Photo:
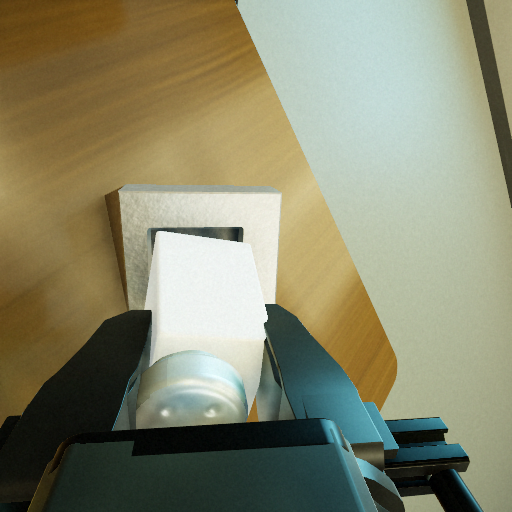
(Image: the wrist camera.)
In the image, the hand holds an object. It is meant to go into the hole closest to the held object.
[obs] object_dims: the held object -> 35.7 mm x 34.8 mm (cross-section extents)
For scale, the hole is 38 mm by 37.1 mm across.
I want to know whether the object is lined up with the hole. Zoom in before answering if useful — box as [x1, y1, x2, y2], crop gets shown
[100, 200, 370, 470]
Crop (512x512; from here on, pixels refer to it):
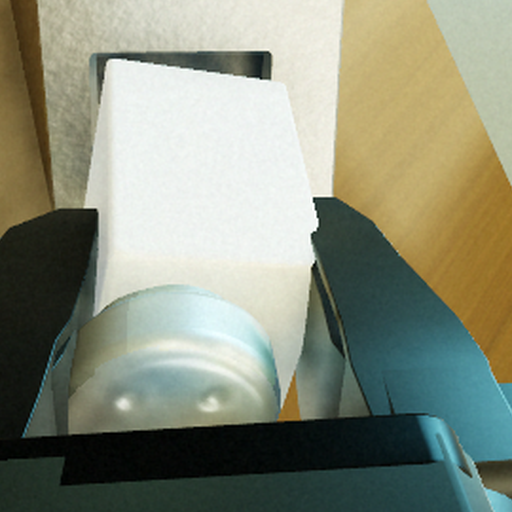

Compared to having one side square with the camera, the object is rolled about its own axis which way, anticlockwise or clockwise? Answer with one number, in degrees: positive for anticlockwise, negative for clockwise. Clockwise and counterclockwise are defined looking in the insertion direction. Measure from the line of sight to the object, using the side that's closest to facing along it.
-12

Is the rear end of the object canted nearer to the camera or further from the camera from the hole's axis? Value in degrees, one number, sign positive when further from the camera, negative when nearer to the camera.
8

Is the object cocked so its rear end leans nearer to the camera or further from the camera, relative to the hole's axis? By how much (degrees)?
further, 8 degrees

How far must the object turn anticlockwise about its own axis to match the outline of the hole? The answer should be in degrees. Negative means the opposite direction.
10

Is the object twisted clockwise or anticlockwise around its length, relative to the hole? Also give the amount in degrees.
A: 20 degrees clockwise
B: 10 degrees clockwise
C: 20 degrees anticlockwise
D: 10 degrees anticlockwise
B

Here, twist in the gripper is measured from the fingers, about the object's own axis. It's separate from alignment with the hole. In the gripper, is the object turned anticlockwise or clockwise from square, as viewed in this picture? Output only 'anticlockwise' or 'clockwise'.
clockwise

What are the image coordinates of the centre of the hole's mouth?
[182, 136]

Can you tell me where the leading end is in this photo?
[183, 146]

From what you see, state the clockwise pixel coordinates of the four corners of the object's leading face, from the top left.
[102, 55], [285, 81], [251, 222], [84, 208]

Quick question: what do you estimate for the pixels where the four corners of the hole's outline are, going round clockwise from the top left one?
[84, 52], [272, 50], [268, 210], [95, 219]

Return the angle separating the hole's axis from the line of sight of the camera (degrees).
21 degrees

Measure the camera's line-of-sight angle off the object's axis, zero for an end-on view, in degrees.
30 degrees

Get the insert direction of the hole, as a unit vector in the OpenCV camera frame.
[-0.18, -0.31, 0.93]

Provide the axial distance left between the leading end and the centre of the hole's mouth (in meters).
0.006 m

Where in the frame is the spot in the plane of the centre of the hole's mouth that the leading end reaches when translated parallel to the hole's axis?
[182, 135]
